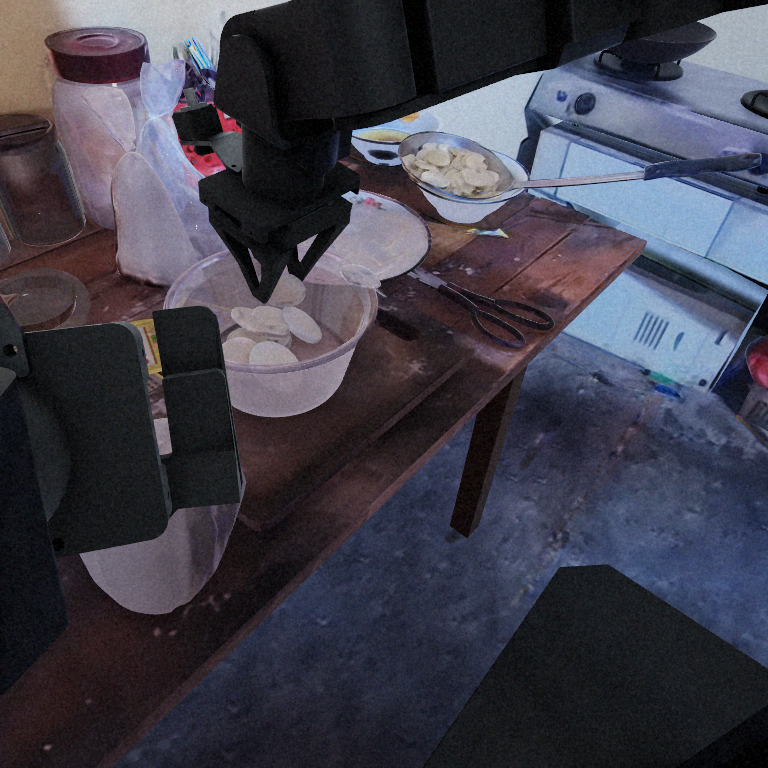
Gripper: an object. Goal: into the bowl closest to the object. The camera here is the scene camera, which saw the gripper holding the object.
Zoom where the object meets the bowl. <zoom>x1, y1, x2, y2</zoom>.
<zoom>50, 150, 410, 510</zoom>
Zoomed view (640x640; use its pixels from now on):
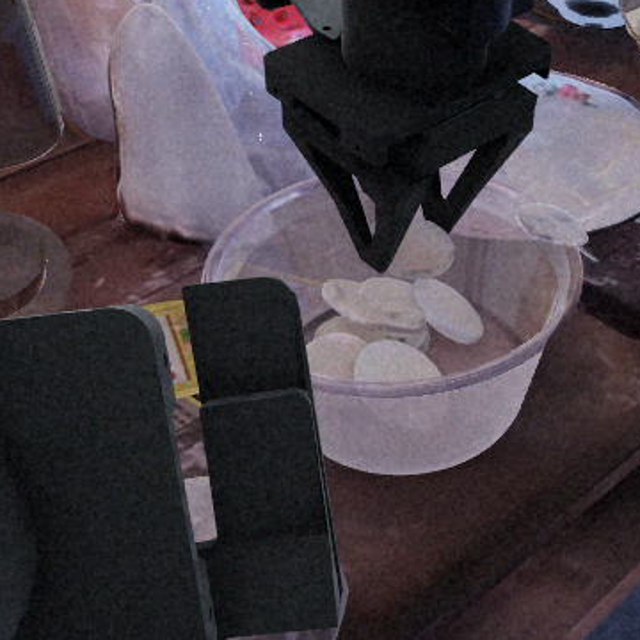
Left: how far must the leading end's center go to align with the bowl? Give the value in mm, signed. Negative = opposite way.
6.5
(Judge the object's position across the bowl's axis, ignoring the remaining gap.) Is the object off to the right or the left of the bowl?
It's off to the right.
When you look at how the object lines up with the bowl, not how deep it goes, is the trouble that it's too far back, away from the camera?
No
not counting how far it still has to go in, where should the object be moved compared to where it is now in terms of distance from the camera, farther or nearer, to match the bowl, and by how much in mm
farther, 8.1 mm
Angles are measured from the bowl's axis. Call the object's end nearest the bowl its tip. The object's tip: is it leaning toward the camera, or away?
away
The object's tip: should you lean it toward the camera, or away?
toward
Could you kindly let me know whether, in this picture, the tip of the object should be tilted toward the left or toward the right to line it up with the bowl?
The tip should be tilted toward the right.
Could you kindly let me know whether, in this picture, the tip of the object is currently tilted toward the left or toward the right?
The tip is tilted toward the left.
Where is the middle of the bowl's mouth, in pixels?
(396, 263)
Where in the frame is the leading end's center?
(409, 250)
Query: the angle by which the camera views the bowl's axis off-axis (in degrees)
54°
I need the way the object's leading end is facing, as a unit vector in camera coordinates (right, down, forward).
[-0.23, 0.62, 0.75]
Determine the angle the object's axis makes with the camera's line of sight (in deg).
47°
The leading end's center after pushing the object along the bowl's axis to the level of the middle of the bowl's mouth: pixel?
(410, 272)
